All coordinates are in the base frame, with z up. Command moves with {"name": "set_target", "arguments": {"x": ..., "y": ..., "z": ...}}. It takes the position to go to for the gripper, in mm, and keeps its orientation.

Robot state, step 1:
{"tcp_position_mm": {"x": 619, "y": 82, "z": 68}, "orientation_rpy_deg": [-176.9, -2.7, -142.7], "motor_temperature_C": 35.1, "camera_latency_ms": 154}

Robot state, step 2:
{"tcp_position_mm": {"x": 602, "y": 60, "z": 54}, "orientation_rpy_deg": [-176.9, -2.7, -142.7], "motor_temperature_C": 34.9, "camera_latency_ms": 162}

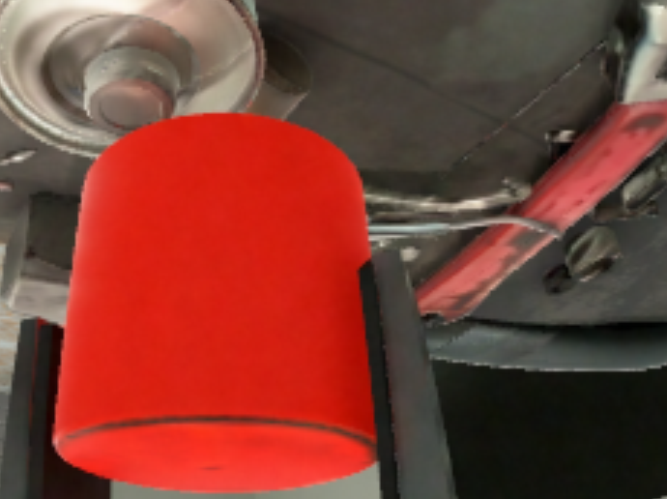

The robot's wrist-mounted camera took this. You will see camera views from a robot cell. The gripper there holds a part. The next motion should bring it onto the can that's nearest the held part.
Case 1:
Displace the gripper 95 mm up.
{"name": "set_target", "arguments": {"x": 602, "y": 60, "z": 149}}
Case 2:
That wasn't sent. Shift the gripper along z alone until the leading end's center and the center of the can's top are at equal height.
{"name": "set_target", "arguments": {"x": 602, "y": 60, "z": 22}}
